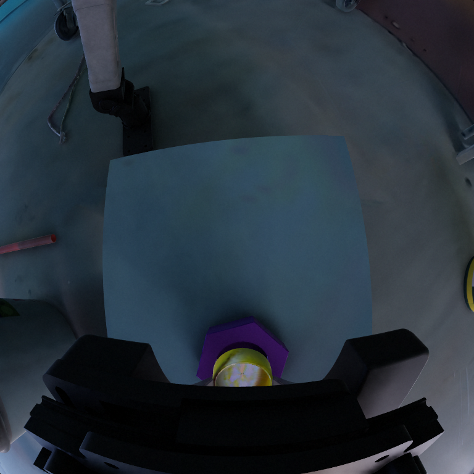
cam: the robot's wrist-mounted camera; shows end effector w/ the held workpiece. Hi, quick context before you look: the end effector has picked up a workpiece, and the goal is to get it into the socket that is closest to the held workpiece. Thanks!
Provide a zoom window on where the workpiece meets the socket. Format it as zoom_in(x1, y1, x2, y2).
zoom_in(200, 320, 300, 420)
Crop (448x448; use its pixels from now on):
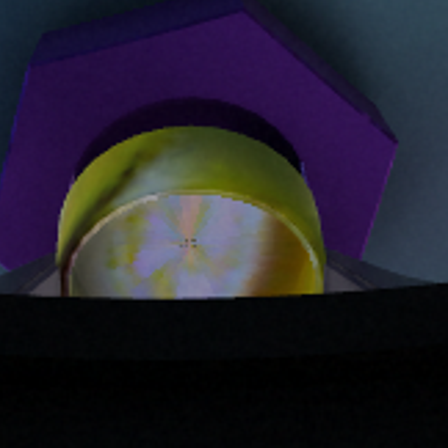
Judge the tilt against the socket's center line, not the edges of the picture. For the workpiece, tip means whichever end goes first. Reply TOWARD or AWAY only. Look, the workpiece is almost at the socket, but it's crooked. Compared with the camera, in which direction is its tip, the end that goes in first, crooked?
TOWARD
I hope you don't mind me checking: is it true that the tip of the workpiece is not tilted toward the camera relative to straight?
No
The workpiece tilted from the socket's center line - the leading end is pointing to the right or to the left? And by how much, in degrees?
0°
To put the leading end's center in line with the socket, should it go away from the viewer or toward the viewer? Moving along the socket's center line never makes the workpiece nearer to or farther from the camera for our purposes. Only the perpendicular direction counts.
Away
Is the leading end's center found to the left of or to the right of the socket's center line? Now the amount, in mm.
Left, 0.3 mm
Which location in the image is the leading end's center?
[189, 235]
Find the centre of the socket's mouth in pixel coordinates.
[189, 205]
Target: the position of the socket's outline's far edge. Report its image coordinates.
[193, 304]
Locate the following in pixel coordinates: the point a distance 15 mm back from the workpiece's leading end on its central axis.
[192, 286]
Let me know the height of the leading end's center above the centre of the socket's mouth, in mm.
18.5 mm
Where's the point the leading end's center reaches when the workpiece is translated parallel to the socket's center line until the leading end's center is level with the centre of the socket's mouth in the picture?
[187, 189]
